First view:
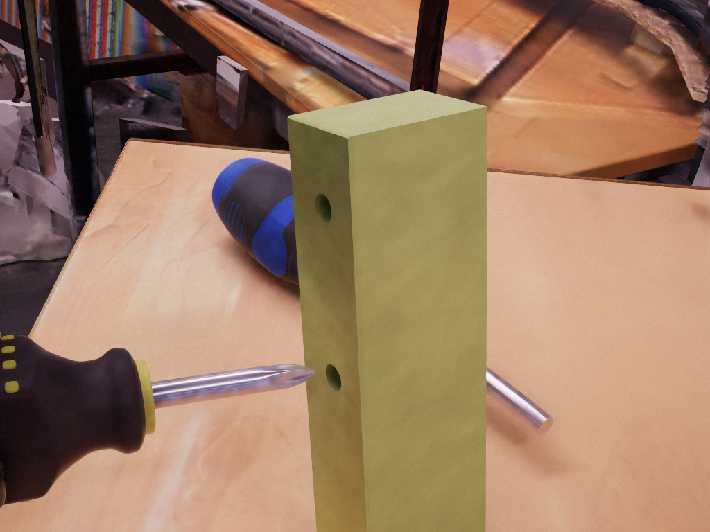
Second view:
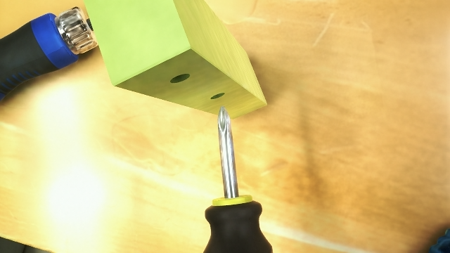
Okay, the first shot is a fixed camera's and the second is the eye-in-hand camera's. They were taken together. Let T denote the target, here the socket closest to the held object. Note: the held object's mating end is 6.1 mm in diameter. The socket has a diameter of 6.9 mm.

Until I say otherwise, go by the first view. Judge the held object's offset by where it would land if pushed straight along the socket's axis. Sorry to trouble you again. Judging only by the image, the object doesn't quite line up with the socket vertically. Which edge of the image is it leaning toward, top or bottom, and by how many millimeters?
Top, 3 mm
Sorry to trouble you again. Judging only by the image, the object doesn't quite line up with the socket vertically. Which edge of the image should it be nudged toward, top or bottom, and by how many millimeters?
Bottom, 3 mm
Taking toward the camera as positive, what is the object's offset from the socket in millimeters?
3 mm
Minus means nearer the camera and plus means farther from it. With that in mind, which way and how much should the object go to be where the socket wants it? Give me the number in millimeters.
+3 mm
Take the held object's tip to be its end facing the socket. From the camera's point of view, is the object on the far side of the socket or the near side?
The near side
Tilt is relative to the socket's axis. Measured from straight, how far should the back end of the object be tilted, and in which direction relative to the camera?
11°, toward the camera
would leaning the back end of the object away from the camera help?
no
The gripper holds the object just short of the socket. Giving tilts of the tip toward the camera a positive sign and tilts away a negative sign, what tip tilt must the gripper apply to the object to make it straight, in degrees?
-11°
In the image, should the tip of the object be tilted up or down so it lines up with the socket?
up
